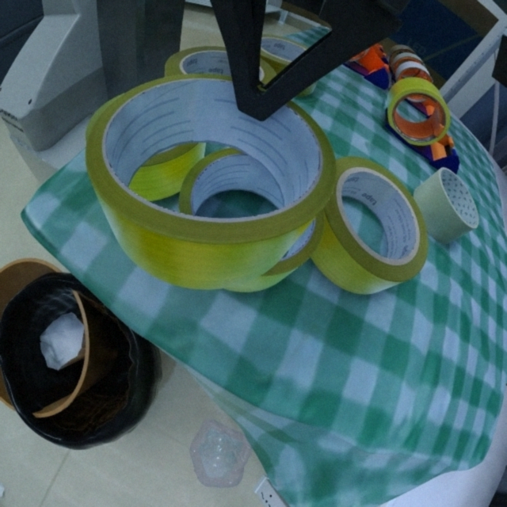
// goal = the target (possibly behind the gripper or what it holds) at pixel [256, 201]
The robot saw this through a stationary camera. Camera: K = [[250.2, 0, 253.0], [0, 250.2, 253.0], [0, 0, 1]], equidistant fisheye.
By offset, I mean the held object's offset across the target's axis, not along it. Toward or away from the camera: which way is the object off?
Toward the camera
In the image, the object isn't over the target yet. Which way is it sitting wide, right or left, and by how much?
Left, 26 mm
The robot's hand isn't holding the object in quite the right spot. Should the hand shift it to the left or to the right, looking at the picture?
It should shift it to the right.
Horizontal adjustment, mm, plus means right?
26 mm
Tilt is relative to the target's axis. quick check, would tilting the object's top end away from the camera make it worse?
yes
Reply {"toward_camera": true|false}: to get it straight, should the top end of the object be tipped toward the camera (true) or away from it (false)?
{"toward_camera": true}
